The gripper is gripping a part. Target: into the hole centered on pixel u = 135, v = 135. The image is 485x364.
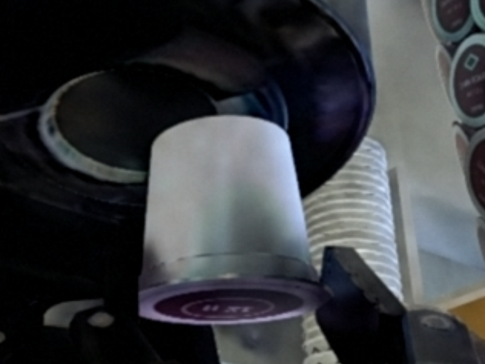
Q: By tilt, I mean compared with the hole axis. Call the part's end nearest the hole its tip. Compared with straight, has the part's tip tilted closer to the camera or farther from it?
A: Closer to the camera.
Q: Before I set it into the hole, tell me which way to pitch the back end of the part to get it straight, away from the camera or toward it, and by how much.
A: Toward the camera by 9°
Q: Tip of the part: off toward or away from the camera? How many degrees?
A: Toward, 9°
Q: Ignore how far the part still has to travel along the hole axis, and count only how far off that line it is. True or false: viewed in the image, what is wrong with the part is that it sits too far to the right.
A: True
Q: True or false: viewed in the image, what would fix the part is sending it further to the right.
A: False
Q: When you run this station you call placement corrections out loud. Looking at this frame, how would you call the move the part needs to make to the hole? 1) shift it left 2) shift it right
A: 1
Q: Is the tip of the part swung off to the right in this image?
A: No.
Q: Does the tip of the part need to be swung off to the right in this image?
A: Yes.
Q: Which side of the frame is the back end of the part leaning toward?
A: Right
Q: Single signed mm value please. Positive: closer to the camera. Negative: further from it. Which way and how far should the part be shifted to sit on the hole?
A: -7.1
